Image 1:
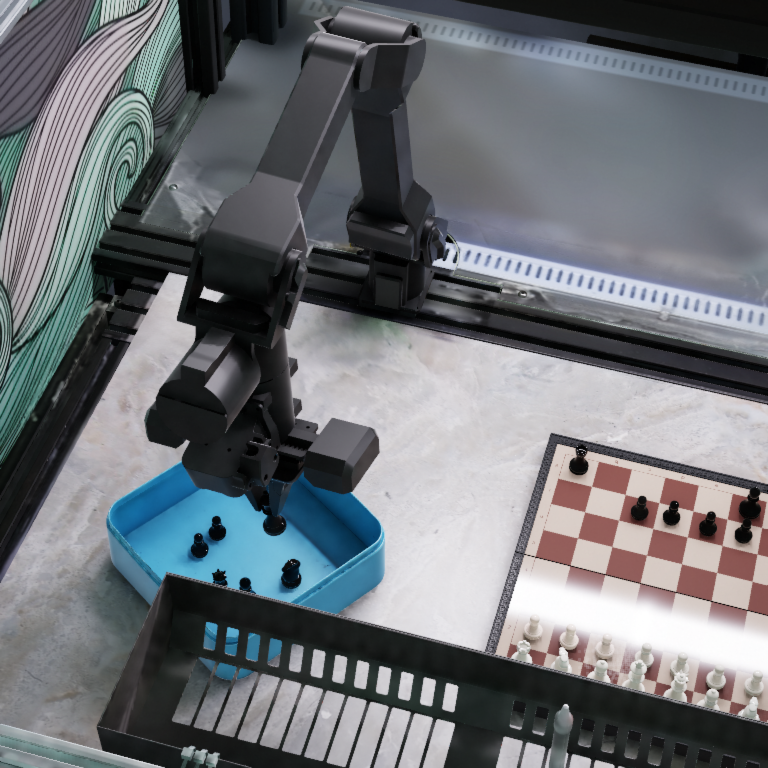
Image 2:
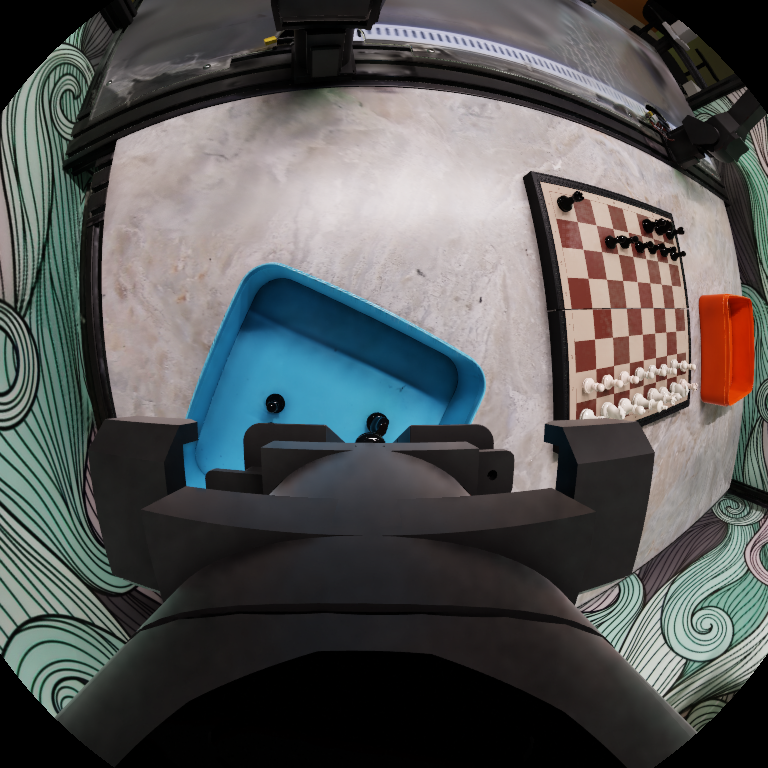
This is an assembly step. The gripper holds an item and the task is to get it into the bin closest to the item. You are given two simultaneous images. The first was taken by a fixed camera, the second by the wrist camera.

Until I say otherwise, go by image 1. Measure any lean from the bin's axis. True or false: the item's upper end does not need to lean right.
false

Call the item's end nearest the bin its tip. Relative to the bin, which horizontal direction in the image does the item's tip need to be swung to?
Left

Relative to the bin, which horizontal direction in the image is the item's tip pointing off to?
Right

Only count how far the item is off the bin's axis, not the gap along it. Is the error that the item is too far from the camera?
No

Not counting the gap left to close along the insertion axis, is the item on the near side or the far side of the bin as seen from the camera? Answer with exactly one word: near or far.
near

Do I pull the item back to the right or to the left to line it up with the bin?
left
